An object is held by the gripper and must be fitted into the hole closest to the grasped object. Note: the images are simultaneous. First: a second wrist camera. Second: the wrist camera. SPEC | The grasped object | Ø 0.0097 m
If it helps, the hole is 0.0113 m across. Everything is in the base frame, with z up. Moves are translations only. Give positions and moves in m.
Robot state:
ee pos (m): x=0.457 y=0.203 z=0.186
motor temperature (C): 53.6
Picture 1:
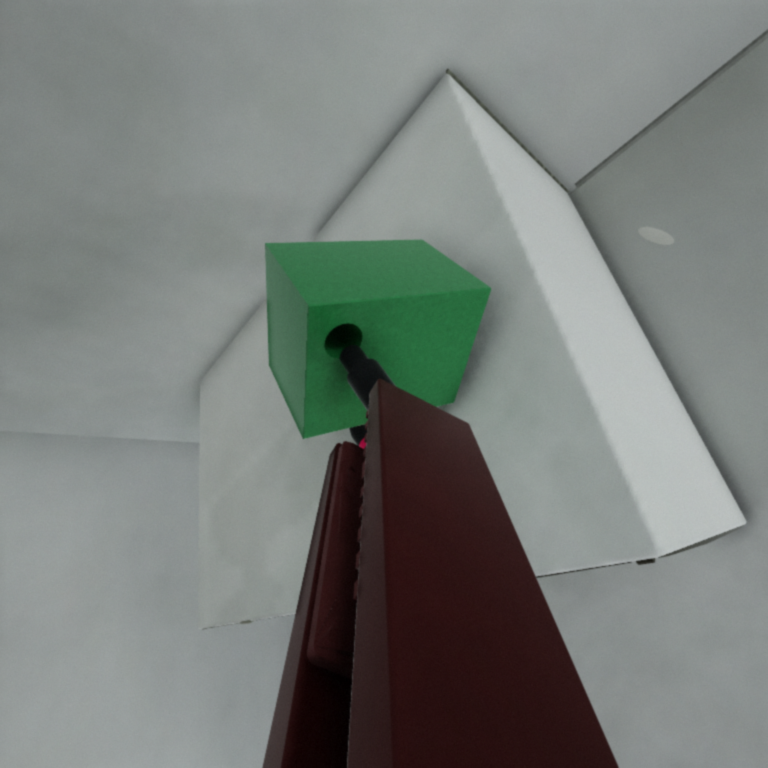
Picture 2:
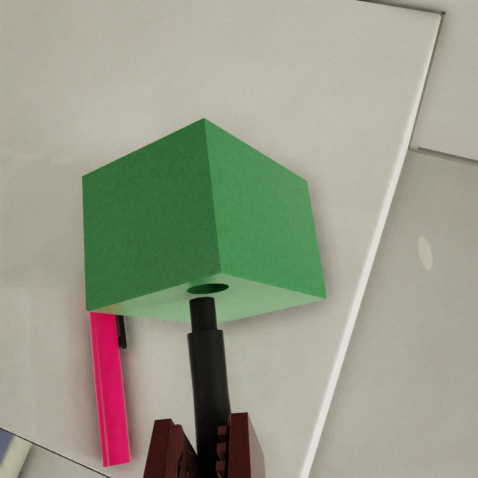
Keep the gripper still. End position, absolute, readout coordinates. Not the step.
x=0.457 y=0.203 z=0.186
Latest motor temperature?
53.6 C
